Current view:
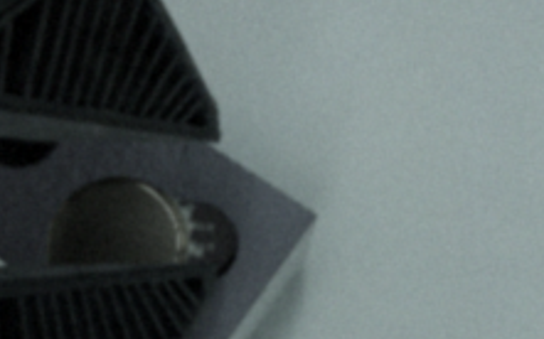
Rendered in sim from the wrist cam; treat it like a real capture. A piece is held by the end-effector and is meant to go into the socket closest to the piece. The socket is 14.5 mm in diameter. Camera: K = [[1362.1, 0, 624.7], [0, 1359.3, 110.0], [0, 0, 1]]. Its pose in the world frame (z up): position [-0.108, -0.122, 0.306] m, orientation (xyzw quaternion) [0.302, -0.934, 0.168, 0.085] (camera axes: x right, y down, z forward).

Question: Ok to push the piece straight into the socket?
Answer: No. Swing the piece's tail end 7 degrees right and 11 degrees up in the image, pivoting on its leading end. Then slide it straight in.
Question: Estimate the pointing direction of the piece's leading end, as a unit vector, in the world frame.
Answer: [0.01, -0.22, -0.98]
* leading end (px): (196, 240)
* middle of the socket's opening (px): (197, 244)
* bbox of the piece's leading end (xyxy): [157, 201, 235, 278]
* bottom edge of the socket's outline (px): (194, 283)
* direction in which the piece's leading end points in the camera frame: [-0.14, 0.09, 0.99]
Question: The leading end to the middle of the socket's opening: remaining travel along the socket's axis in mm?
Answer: Hard to tell when looking along the axis: roughly 0 to 18 mm. A look from the side would settle it.
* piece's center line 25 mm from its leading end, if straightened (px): (191, 213)
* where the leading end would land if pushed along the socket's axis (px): (197, 244)
